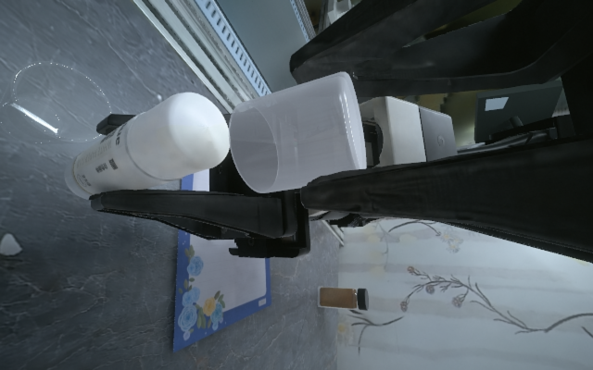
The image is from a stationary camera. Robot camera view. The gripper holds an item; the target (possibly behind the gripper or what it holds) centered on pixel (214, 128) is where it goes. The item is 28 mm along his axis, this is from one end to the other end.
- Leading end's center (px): [257, 148]
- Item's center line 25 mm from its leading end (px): [345, 128]
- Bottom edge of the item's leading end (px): [269, 190]
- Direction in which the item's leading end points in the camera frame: [-0.92, 0.14, 0.38]

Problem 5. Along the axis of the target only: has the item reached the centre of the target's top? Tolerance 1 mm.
No
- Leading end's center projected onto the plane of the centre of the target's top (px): [219, 156]
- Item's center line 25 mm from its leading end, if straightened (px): [345, 129]

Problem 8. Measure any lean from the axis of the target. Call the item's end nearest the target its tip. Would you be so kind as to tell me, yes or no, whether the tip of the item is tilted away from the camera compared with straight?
No

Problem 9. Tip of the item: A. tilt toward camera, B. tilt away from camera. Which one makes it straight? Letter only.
B
